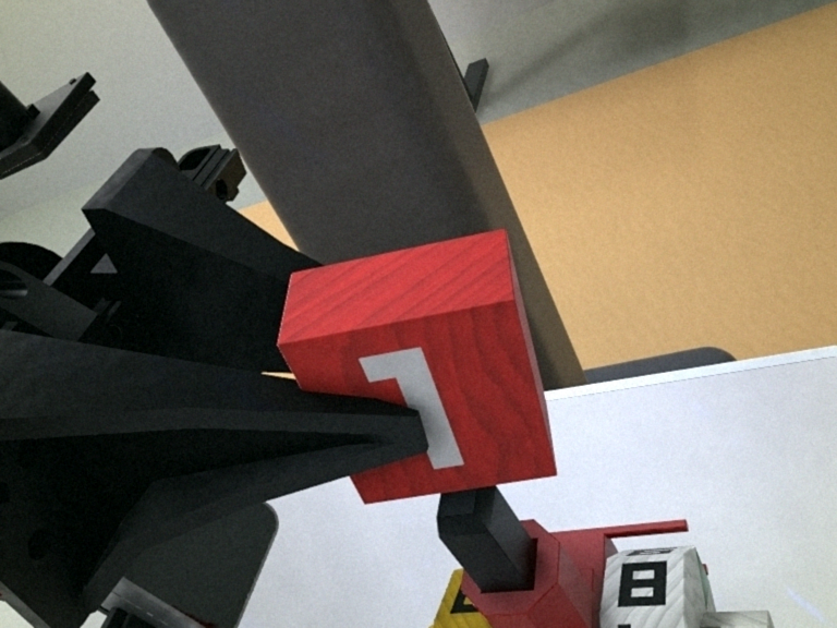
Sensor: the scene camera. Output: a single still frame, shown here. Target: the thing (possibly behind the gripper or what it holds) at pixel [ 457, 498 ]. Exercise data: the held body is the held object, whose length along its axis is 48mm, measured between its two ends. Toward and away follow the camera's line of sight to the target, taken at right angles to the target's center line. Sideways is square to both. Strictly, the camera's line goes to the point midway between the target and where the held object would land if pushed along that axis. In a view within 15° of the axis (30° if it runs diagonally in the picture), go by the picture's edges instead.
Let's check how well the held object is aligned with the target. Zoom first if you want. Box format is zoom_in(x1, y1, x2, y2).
zoom_in(310, 310, 620, 620)
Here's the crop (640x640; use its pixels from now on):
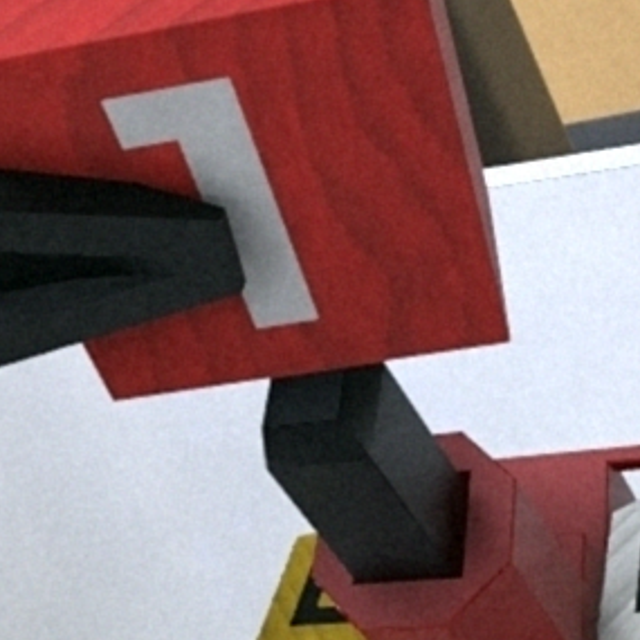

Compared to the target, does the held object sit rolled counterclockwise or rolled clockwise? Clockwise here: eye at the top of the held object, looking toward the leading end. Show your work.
Across its leading end, its midline runs from (117, 325) to (499, 265)
Matched to the target, that would run from (126, 285) to (499, 308)
So it's rolled about 15° counterclockwise
Final answer: Counterclockwise

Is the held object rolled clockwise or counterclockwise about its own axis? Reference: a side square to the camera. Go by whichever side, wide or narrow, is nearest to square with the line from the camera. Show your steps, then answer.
Across its leading end, its midline runs from (117, 325) to (499, 265)
Square to the camera, that would run from (121, 365) to (487, 227)
So it's rolled about 15° clockwise
Final answer: Clockwise

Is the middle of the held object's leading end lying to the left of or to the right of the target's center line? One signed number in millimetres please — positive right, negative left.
5.3

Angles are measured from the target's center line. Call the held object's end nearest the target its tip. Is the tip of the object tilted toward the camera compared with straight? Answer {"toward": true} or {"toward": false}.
{"toward": false}

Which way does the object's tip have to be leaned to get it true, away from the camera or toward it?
Toward

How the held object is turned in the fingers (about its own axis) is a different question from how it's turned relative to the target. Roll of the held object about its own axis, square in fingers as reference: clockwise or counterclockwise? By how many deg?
Counterclockwise, 13°

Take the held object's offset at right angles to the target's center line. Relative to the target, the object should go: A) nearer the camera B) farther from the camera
A

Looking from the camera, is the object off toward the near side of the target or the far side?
Far side
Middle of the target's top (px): (305, 388)
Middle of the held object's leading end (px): (304, 296)
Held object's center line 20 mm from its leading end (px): (256, 169)
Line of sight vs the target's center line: 43°
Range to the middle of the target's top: 16.7 cm
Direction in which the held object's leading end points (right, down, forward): [0.26, 0.72, 0.65]
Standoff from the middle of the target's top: 6.5 mm
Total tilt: 12°
